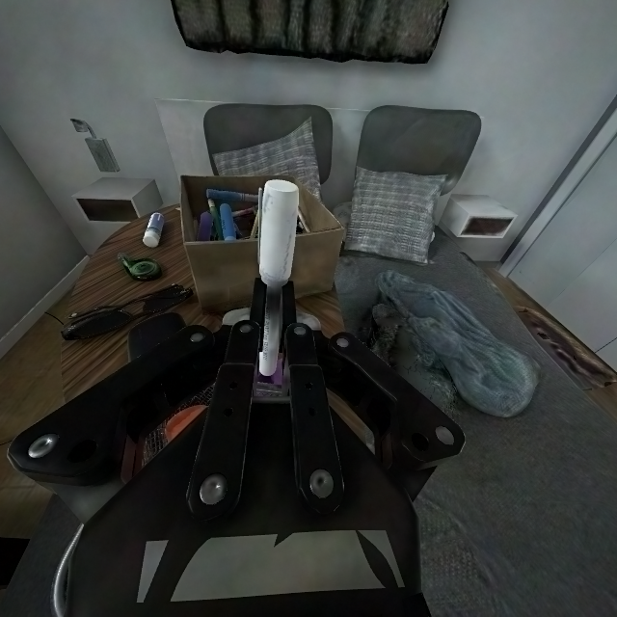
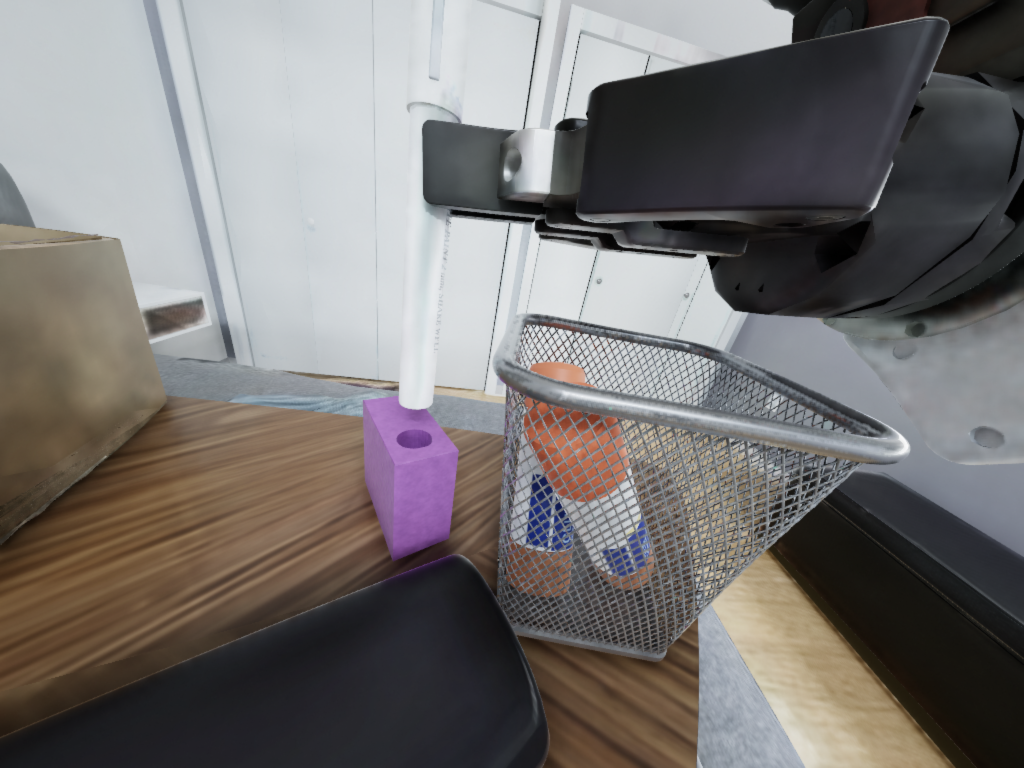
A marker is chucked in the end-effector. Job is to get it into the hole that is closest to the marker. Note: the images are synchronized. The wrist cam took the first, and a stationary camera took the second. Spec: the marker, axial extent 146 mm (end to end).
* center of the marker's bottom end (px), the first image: (267, 369)
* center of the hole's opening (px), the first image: (266, 380)
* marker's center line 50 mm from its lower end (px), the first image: (270, 330)
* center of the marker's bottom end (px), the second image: (415, 403)
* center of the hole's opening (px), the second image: (415, 438)
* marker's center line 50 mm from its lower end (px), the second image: (424, 280)
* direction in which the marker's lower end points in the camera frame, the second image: [-0.16, 0.93, 0.33]
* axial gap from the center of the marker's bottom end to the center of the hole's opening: 1.7 cm
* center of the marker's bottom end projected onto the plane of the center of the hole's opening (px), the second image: (414, 436)
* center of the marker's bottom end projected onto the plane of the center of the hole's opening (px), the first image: (267, 379)
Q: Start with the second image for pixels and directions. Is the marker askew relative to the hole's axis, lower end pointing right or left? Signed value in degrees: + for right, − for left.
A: -1.1
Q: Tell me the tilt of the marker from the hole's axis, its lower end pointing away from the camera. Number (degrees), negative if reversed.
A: -3.1
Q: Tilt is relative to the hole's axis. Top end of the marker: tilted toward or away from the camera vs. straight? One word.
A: away
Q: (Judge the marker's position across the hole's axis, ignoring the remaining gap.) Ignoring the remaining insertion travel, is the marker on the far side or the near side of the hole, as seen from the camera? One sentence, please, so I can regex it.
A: It is on the far side.
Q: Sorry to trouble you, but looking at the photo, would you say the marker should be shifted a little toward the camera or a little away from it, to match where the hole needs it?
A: toward
